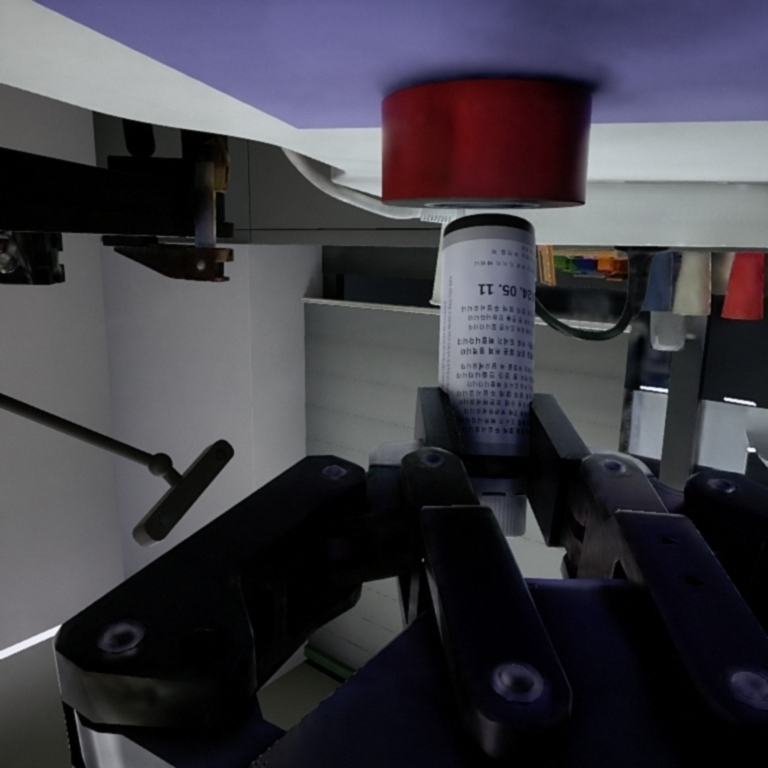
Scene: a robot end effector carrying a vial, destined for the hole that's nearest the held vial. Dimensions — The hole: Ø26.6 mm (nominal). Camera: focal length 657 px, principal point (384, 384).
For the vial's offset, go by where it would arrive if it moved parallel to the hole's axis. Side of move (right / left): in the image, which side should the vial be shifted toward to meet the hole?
Left
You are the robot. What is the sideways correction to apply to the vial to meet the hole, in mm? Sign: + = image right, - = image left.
-2 mm
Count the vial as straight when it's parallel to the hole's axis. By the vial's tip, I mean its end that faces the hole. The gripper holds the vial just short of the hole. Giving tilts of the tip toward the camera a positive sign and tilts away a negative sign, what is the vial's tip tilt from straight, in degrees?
-19°
